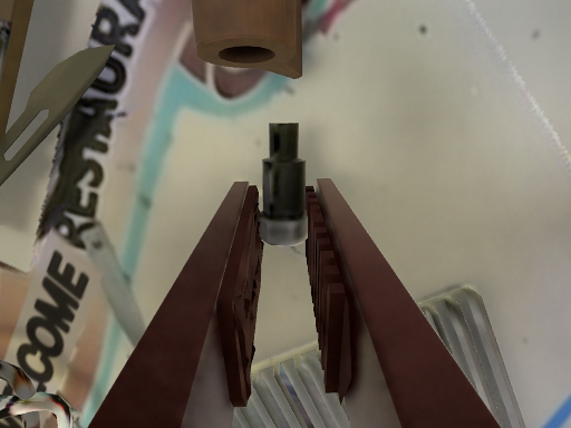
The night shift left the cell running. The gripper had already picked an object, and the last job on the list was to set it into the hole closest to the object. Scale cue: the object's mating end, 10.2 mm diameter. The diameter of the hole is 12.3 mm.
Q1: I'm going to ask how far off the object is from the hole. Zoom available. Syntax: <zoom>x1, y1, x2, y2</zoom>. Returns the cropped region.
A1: <zoom>120, 0, 430, 310</zoom>
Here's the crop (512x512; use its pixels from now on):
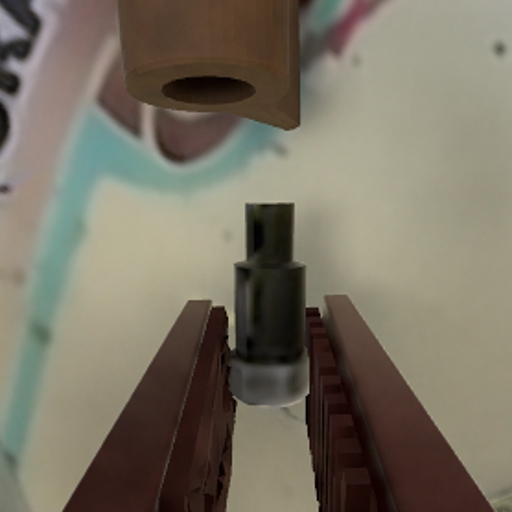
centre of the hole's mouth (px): [208, 91]
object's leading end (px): [269, 202]
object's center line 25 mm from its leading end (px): [270, 375]
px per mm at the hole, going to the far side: 2.4
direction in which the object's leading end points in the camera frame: [0.00, -0.95, -0.32]
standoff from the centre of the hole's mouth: 14.4 mm
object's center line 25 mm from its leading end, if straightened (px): [275, 381]
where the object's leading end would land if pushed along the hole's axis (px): [266, 85]
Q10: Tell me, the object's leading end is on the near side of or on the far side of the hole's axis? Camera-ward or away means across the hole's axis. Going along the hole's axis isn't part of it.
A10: near side
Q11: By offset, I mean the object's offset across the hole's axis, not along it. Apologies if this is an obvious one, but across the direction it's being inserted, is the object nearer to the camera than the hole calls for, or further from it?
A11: nearer
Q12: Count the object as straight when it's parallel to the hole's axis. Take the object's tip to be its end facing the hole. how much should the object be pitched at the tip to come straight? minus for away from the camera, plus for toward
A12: -6°
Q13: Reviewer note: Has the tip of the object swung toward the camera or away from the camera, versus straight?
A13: The tip has swung 6° toward the camera.
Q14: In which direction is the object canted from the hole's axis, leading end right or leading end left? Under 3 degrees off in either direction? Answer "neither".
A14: neither
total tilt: 6 degrees
